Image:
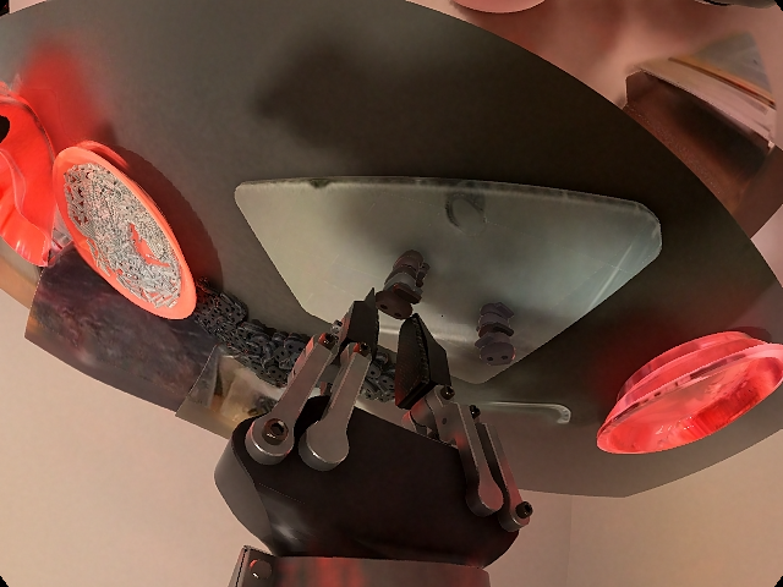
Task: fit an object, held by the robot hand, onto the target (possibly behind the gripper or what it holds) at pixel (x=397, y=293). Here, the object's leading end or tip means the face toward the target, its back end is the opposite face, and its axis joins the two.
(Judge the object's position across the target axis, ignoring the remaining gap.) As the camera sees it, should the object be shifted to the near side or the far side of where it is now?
the near side
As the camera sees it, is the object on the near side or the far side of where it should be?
the far side
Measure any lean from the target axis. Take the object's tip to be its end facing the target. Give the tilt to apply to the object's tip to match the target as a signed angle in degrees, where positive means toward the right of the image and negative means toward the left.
-5°
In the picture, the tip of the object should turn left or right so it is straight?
left
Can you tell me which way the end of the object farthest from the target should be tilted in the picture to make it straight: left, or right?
Right
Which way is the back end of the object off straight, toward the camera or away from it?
Away from the camera, by 12°.
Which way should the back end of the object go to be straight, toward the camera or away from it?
Toward the camera, by 12°.
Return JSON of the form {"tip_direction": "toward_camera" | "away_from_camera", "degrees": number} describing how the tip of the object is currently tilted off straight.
{"tip_direction": "toward_camera", "degrees": 12}
